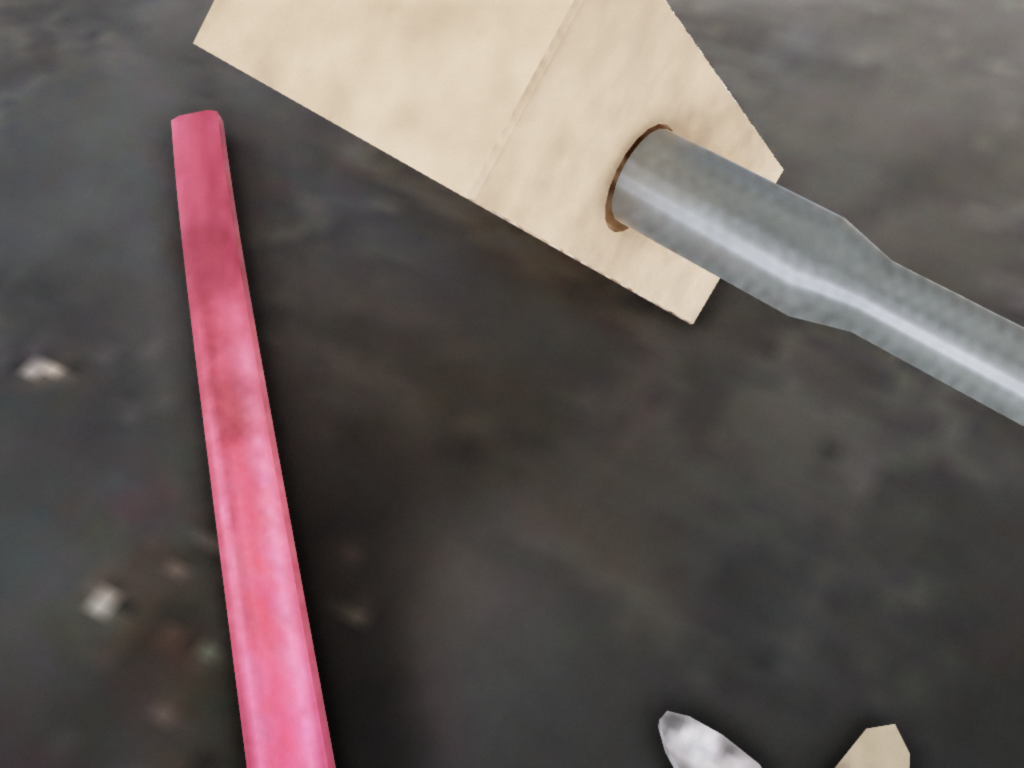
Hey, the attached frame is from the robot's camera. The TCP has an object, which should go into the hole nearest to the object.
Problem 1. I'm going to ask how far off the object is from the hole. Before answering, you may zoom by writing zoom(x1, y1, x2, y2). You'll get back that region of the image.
zoom(450, 0, 920, 470)
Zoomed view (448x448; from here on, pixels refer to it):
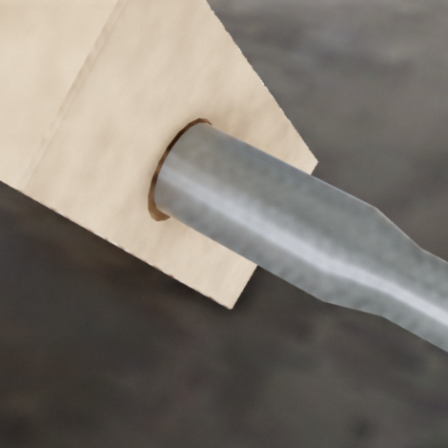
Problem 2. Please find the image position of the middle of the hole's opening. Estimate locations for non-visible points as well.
(181, 170)
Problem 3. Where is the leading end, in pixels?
(184, 168)
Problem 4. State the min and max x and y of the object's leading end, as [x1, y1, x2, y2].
[154, 122, 212, 211]
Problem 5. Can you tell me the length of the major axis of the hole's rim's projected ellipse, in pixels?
113
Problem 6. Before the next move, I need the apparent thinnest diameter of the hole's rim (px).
46
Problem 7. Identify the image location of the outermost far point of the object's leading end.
(201, 176)
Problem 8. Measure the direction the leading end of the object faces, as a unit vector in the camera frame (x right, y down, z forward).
[-0.76, -0.51, 0.42]
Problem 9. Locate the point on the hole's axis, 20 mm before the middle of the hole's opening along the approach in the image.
(294, 228)
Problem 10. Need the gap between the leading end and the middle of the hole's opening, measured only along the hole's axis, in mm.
2
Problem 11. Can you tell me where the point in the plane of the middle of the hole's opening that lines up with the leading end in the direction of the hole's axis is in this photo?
(175, 163)
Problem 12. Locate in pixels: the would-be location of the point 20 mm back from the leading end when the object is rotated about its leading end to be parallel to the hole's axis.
(300, 226)
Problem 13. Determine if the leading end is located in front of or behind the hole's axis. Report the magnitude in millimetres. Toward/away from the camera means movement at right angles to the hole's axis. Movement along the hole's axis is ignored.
3 mm in front
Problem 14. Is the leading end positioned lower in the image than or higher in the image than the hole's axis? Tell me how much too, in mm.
1 mm higher
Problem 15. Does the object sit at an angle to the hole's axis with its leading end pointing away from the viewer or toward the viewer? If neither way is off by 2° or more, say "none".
none
